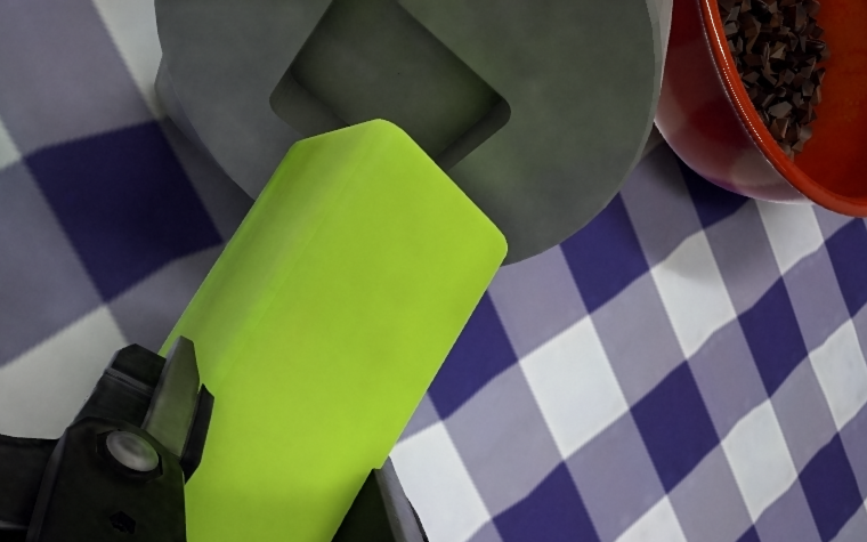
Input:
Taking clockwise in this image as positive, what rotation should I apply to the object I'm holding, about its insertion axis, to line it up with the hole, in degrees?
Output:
-12°
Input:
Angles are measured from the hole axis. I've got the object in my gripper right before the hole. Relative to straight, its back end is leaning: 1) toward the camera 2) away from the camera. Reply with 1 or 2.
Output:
2
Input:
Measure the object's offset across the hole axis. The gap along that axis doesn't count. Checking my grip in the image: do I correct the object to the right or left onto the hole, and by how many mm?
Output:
Left, 9 mm
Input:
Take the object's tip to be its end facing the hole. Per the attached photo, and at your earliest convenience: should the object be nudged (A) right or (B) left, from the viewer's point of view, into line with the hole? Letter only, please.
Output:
B
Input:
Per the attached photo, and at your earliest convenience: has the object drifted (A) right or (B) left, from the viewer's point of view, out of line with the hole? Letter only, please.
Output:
A
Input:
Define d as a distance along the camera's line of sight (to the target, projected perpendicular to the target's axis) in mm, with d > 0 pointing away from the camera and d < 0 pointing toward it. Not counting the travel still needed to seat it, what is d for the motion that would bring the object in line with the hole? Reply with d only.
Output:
-3
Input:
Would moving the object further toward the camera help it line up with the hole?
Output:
Yes
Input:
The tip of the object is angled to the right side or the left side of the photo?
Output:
It is angled to the right side.
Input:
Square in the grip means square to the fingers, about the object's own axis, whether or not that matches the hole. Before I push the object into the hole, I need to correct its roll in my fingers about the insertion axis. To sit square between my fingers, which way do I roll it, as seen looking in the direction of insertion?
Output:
Counterclockwise
